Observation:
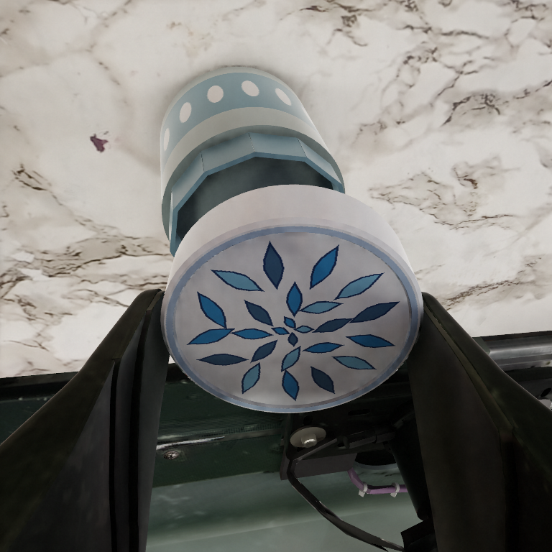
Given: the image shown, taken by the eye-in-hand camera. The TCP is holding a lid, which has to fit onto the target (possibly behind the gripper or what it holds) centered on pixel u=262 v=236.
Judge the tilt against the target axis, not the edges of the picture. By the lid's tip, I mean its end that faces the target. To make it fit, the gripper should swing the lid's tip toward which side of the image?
Left
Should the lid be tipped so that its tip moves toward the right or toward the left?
Its tip should move toward the left.
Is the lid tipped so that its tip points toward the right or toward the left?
Its tip points toward the right.
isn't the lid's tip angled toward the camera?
no
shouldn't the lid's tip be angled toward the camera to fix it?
yes
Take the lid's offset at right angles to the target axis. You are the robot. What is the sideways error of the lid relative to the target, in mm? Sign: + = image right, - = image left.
+3.0 mm
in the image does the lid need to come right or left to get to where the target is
left
